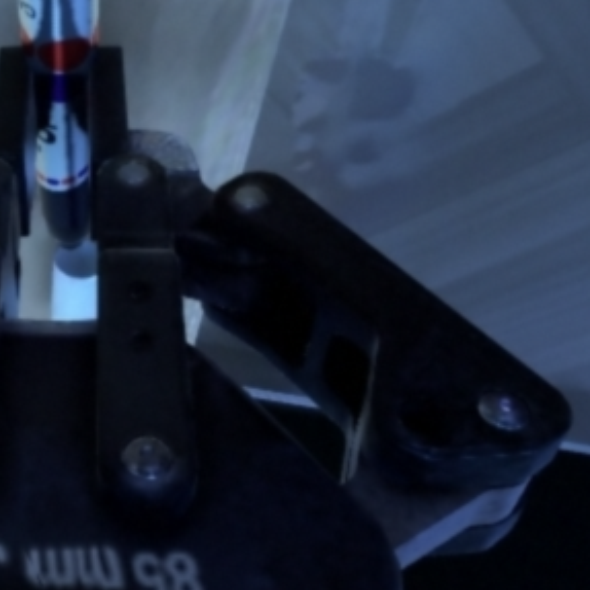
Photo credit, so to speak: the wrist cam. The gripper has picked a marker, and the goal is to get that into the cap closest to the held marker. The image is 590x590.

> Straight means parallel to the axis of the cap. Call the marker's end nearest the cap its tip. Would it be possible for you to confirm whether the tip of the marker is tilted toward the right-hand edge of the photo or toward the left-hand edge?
It is tilted toward the right-hand edge.
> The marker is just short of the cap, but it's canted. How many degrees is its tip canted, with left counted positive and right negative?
-3°
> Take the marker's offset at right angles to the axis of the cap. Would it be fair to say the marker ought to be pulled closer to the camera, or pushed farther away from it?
pulled
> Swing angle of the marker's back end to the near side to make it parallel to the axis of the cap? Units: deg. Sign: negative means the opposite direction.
-14
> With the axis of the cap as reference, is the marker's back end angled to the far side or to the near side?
near side
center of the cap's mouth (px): [80, 258]
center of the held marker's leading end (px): [70, 247]
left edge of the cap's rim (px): [54, 256]
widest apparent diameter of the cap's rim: 51 px
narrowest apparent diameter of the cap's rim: 38 px
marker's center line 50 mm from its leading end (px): [65, 143]
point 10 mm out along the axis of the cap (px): [82, 234]
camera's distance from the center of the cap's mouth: 25.9 cm
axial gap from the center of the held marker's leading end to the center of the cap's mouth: 1.7 mm
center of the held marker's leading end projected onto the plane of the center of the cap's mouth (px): [70, 251]
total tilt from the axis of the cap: 14°
